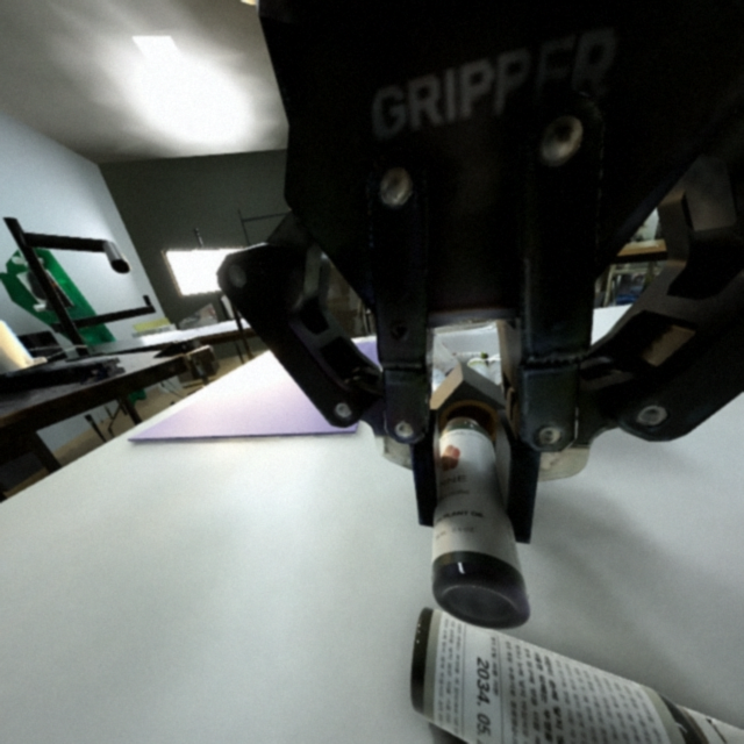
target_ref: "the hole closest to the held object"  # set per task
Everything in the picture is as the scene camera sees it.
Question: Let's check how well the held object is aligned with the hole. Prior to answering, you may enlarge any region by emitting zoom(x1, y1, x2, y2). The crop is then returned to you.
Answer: zoom(270, 370, 630, 730)
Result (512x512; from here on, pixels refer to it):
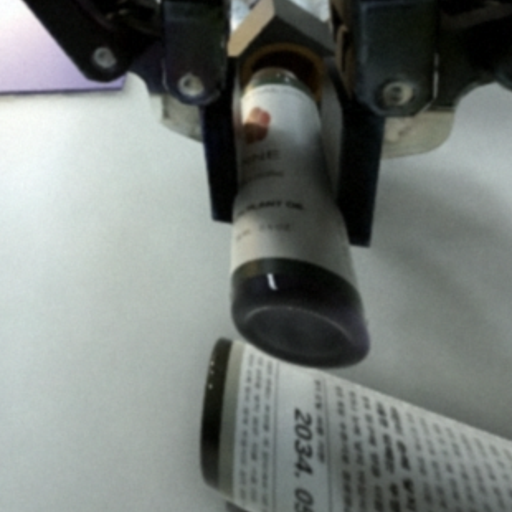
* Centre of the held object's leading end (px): (274, 85)
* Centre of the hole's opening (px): (283, 79)
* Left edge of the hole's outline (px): (249, 80)
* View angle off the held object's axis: 39°
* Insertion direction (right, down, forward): [0.26, -0.38, 0.89]
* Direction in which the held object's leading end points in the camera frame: [0.26, -0.44, 0.86]
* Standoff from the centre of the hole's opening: 8 mm
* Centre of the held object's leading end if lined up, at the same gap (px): (285, 91)
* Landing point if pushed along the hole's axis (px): (272, 73)
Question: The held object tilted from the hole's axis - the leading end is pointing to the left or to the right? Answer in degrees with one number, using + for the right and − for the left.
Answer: 1
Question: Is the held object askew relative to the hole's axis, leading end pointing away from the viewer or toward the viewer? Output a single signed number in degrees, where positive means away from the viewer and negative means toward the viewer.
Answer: -4
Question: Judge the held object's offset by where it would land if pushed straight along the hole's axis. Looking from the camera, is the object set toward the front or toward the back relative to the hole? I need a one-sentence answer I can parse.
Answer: It is set toward the front.
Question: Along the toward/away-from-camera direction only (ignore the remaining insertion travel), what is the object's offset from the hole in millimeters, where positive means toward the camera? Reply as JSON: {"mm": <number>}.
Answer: {"mm": 3}
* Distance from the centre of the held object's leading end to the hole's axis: 4 mm
